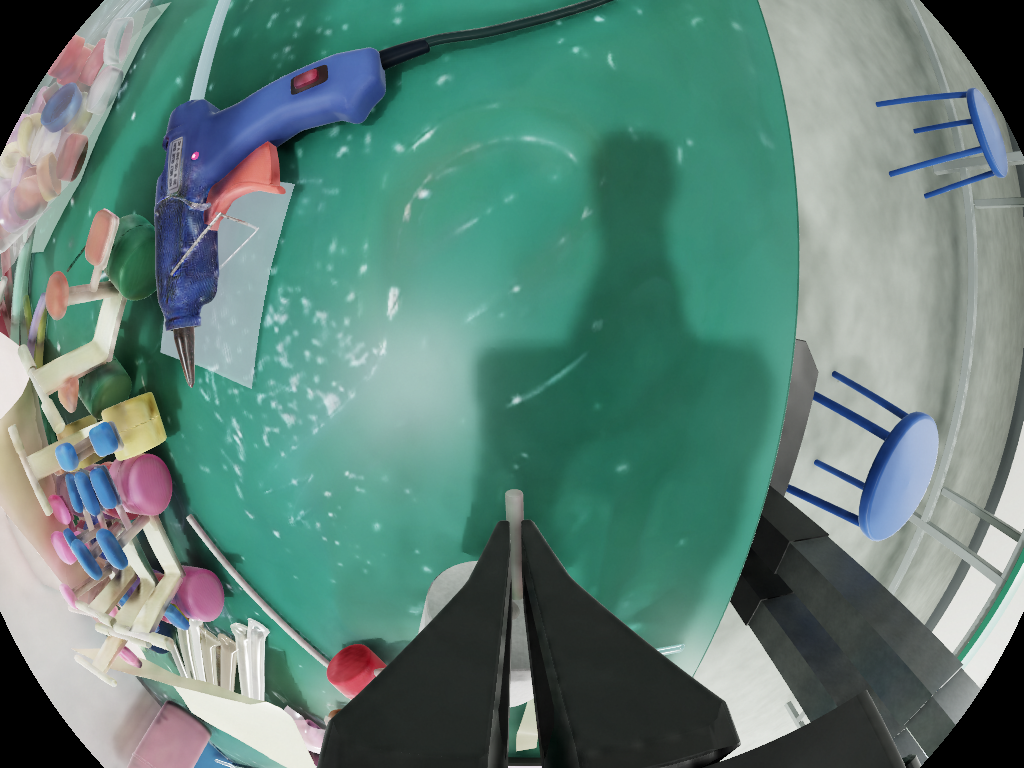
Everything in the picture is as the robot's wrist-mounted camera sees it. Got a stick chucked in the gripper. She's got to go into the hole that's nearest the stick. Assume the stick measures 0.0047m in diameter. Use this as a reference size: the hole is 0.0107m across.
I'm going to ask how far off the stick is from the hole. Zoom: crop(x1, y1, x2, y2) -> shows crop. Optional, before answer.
crop(450, 490, 600, 640)
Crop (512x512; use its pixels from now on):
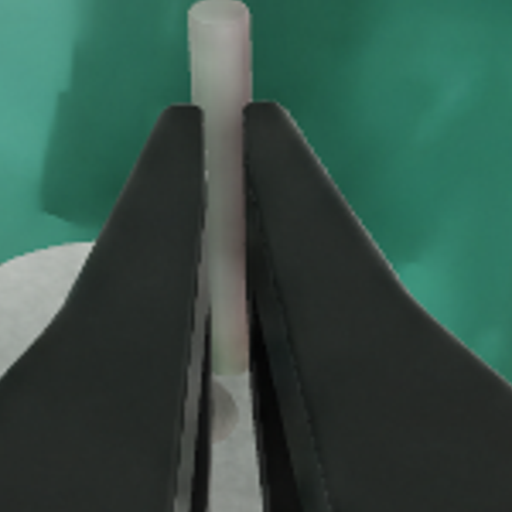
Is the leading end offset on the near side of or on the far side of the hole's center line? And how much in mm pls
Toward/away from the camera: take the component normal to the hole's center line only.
Near side, 1 mm
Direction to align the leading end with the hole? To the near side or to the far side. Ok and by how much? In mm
Far side, 1 mm
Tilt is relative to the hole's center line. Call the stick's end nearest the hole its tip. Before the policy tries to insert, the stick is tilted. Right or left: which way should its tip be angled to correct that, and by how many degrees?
Left, 16 degrees
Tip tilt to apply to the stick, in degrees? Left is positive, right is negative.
+16°
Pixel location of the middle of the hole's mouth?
(183, 405)
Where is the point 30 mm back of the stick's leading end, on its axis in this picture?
(221, 91)
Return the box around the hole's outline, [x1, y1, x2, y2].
[128, 366, 237, 445]
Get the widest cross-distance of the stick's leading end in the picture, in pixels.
53 px
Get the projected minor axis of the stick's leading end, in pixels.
35 px
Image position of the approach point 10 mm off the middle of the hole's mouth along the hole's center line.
(211, 334)
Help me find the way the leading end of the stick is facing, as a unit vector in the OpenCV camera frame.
[0.03, 0.98, 0.22]
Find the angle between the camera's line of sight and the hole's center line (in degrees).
46°
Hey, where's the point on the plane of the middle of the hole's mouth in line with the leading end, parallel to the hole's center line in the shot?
(203, 421)
